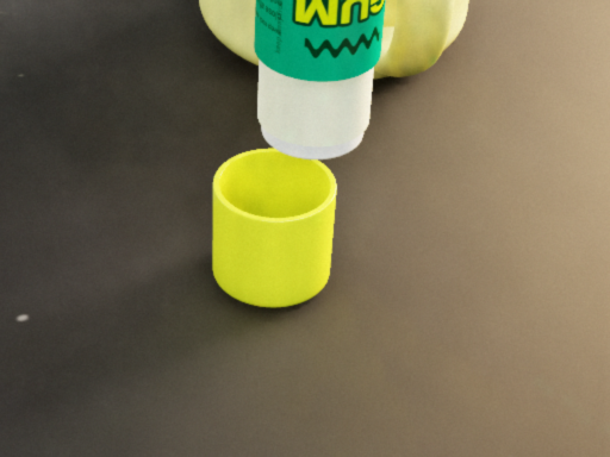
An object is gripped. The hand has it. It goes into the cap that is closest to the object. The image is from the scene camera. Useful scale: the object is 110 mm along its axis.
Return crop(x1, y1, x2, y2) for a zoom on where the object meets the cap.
crop(50, 0, 420, 370)
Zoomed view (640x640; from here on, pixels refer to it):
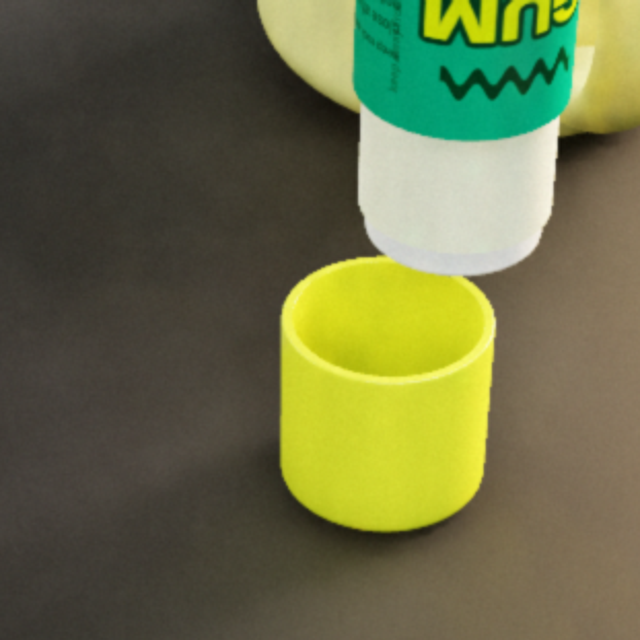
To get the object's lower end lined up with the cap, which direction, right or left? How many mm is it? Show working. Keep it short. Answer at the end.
Lower end at (453, 228), cap at (388, 317)
Gap along the axis ≈ 15.3 mm
Pushed straight in, it lands at (447, 316)
Its miss has a component of 59.1 px right
Scale that way ≈ 6.97 px/mm
Offset = 59.1 / 6.97 = 8.5 mm
=> left, 8.5 mm
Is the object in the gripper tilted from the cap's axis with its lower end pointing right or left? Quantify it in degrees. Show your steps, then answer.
Lower end at (453, 228)
30 mm back along its center line: (464, 41)
If it were straight, that would be at (464, 43)
The difference has a component of 0.5 px right
At about 7.49 px/mm, that's 0.5 / 7.49 = 0.1 mm
Its top leans asin(0.1 / 30) = 0° that way
=> 0 degrees
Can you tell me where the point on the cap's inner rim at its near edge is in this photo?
(384, 376)
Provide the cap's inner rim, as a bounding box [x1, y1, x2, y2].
[293, 262, 483, 375]
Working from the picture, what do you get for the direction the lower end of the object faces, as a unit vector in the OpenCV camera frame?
[-0.05, 0.80, 0.60]
